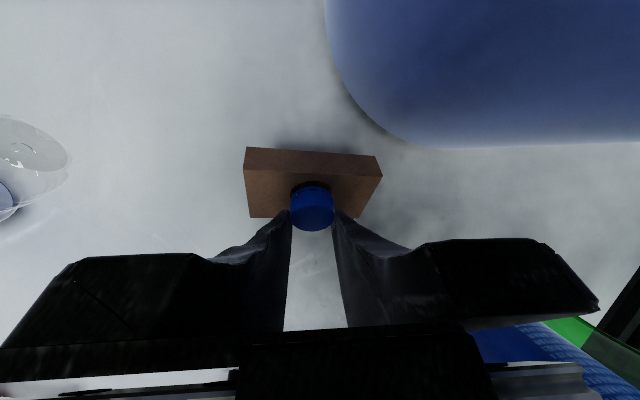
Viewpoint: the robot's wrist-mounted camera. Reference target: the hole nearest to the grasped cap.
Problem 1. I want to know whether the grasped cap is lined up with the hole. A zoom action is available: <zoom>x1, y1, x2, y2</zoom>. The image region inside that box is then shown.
<zoom>260, 140, 360, 240</zoom>
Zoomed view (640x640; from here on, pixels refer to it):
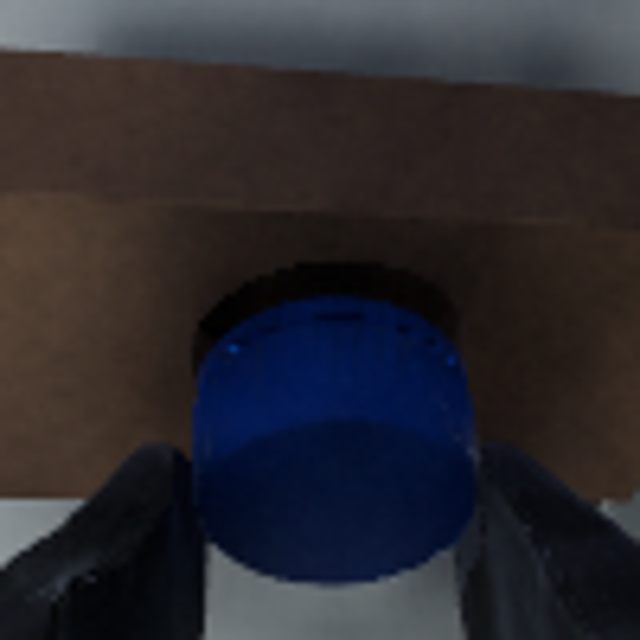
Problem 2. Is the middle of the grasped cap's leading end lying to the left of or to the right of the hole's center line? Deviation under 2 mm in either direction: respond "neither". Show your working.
Leading end at (332, 394), hole at (329, 356)
Gap along the axis ≈ 4.9 mm
Pushed straight in, it lands at (329, 359)
Its miss has a component of 1.0 px to the left
Scale that way ≈ 9.14 px/mm
Offset = 1.0 / 9.14 = 0.1 mm
=> neither
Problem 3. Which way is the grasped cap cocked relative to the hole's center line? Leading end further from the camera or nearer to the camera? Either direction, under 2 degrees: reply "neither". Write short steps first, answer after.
If it were straight, the grasped cap would be seen about 53° from end-on
It's seen about 48° from end-on
Its rear end leans 53 - 48 = 5° nearer to the camera, so its leading end points further from the camera
=> Further
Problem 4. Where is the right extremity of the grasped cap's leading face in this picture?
(468, 385)
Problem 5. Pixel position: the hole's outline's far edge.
(338, 435)
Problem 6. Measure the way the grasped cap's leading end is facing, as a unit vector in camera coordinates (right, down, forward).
[-0.05, -0.74, 0.67]
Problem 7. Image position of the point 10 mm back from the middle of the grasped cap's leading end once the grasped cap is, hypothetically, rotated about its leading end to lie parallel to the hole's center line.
(341, 471)
